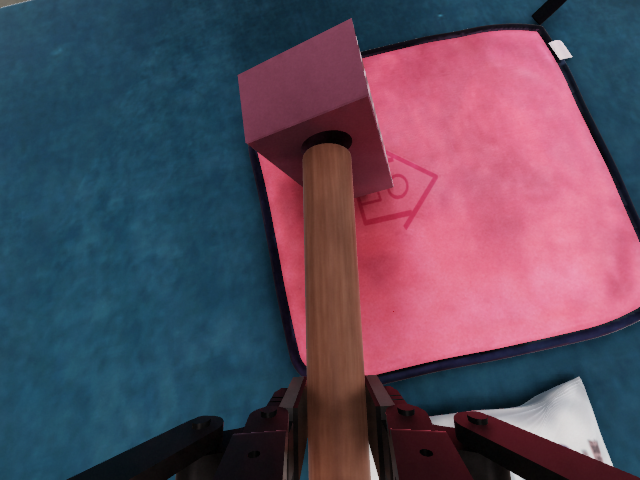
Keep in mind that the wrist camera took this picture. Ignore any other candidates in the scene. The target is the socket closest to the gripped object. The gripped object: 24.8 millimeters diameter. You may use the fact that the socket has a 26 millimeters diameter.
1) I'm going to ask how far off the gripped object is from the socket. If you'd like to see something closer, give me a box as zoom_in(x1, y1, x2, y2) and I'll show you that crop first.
zoom_in(200, 20, 480, 300)
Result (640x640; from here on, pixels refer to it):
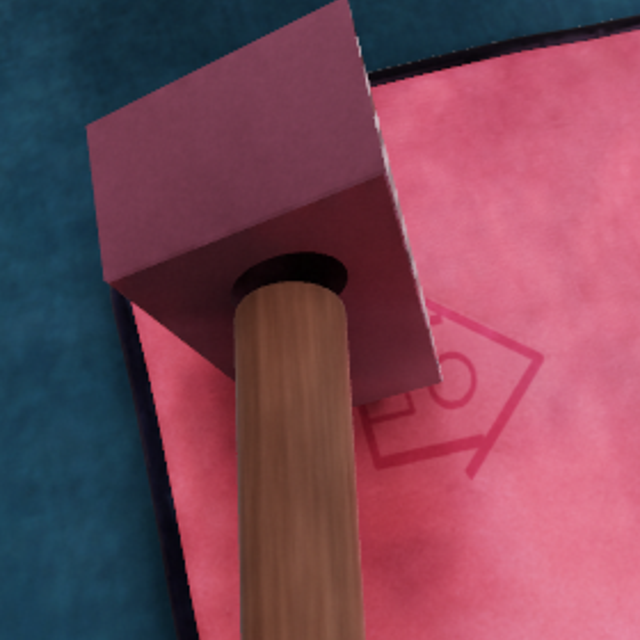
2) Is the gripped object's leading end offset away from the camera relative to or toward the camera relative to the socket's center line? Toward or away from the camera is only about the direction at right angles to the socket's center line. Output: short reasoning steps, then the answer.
Leading end at (289, 307), socket at (289, 289)
Gap along the axis ≈ 2.3 mm
Pushed straight in, it lands at (287, 298)
Its miss has a component of 8.5 px away from the camera
Scale that way ≈ 2.37 px/mm
Offset = 8.5 / 2.37 = 3.6 mm
=> away
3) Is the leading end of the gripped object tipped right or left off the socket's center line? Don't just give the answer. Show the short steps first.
Leading end at (289, 307)
50 mm back along its center line: (298, 527)
If it were straight, that would be at (329, 524)
The difference has a component of 30.6 px left
At about 4.83 px/mm, that's 30.6 / 4.83 = 6.3 mm
Its back end leans asin(6.3 / 50) = 7° that way, so its leading end points right
=> right
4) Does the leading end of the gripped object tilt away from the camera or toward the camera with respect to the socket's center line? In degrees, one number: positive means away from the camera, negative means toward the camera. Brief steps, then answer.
If it were straight, the gripped object would be seen about 61° from end-on
It's seen about 60° from end-on
Its back end leans 61 - 60 = 1° toward the camera, so its leading end points away from the camera
=> 1
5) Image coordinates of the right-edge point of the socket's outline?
(348, 276)
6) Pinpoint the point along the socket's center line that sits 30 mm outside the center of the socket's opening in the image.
(312, 417)
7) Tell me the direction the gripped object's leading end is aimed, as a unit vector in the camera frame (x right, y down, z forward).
[-0.03, -0.98, 0.20]
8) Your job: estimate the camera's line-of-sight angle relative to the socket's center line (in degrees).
60°
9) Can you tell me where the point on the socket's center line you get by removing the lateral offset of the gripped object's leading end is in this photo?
(290, 298)
